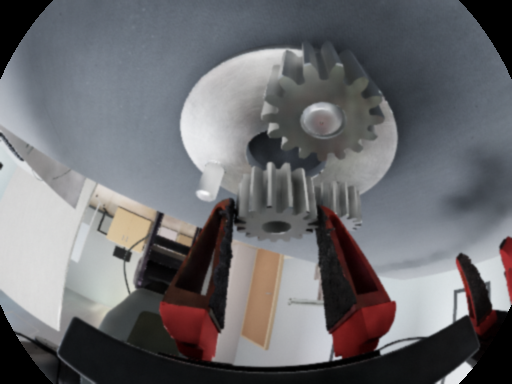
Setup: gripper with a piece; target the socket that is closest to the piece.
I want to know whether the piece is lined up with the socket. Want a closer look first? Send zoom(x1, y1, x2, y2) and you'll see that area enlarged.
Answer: zoom(210, 110, 370, 270)
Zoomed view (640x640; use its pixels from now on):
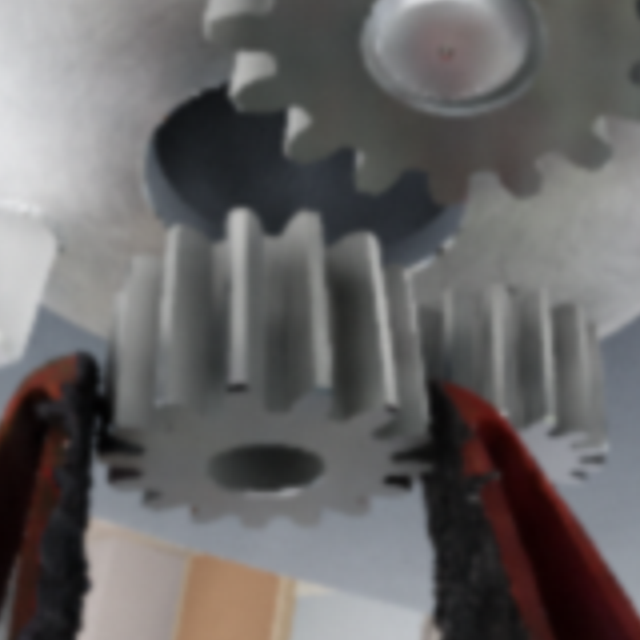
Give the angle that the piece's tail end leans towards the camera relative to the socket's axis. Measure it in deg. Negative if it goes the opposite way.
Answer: +5
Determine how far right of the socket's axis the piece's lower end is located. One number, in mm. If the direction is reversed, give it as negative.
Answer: -4
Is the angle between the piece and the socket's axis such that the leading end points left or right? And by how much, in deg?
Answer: Left, 7°
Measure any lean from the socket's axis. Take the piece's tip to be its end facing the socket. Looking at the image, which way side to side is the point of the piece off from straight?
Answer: Left
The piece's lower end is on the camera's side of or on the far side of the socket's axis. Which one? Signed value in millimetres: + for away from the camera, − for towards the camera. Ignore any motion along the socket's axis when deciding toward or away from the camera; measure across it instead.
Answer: +1
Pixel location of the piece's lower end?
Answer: x=264, y=309
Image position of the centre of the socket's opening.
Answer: x=303, y=198
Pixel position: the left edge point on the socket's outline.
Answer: x=143, y=179
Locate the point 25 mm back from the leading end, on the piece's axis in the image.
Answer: x=265, y=471
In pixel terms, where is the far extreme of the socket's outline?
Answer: x=290, y=287
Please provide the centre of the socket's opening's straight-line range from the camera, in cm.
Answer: 12.1 cm
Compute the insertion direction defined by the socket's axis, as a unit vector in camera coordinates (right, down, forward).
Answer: [0.18, -0.86, 0.48]
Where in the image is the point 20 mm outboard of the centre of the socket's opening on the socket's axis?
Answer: x=290, y=306
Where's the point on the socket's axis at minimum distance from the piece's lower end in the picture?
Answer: x=290, y=310
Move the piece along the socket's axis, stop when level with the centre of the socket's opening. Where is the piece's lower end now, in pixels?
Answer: x=279, y=198
